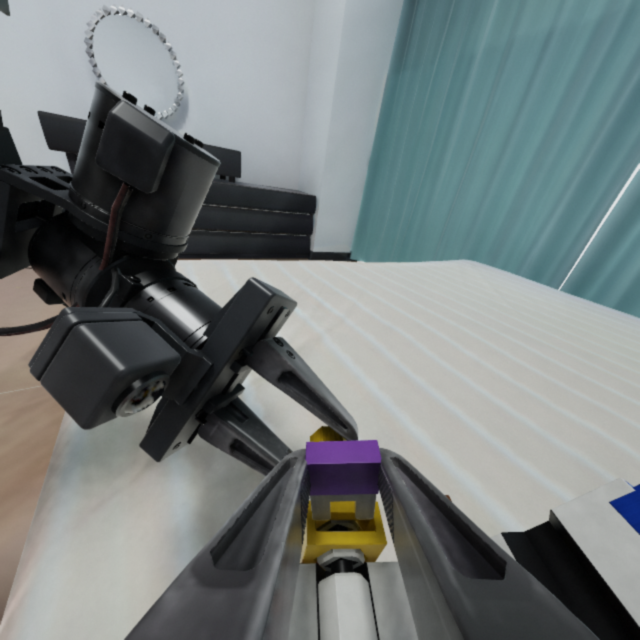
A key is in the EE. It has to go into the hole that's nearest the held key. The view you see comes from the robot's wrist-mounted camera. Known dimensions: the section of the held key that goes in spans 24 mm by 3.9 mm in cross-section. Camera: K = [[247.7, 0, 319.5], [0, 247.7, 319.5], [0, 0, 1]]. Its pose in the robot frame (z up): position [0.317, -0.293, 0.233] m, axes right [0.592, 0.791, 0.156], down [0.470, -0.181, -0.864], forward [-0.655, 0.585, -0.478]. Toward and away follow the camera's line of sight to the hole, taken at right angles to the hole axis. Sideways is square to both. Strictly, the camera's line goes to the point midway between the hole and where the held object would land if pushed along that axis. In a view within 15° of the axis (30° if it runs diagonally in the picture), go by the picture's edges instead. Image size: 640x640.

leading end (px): (342, 517)
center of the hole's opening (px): (345, 521)
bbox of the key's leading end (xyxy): [314, 512, 371, 522]
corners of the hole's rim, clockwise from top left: (315, 512), (372, 513), (376, 531), (316, 531)
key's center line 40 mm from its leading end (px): (342, 456)
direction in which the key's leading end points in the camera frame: [0.04, 0.88, 0.47]
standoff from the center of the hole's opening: 3.2 mm
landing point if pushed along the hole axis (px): (341, 521)
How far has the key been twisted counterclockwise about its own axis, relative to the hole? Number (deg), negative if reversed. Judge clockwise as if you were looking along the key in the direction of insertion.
-3
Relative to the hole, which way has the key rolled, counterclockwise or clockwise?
clockwise
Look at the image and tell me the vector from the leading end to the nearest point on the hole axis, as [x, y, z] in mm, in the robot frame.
[1.2, 1.3, 0.0]
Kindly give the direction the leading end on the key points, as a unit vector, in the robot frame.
[0.13, 0.15, -0.98]
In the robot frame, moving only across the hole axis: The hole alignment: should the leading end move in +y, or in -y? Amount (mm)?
+y, 1.3 mm
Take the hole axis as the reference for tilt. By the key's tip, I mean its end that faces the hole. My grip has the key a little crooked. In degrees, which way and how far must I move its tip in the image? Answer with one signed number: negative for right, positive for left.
10°
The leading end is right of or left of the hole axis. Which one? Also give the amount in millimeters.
left, 1.6 mm
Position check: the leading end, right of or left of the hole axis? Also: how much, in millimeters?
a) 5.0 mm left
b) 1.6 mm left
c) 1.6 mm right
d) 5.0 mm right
b
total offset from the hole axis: 1.8 mm
